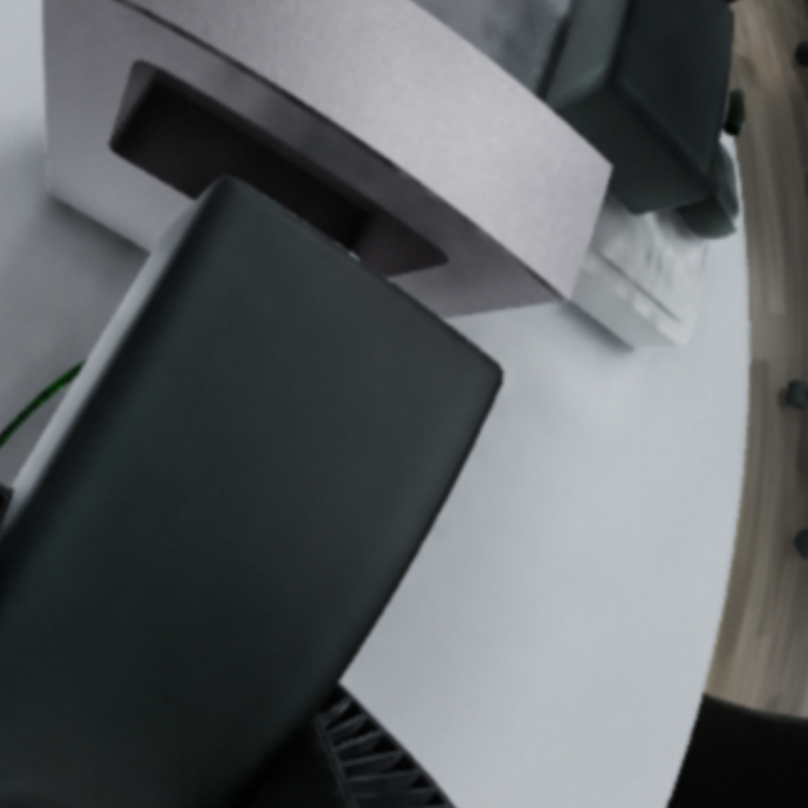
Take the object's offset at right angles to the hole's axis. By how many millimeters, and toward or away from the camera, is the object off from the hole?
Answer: 7.8 mm toward the camera.

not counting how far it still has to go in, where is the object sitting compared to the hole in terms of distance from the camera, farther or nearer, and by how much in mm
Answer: nearer, 7.8 mm

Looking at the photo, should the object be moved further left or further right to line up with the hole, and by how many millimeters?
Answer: Further left, 16.3 mm

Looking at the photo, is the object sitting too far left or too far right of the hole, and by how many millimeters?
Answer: Too far right, 16.3 mm
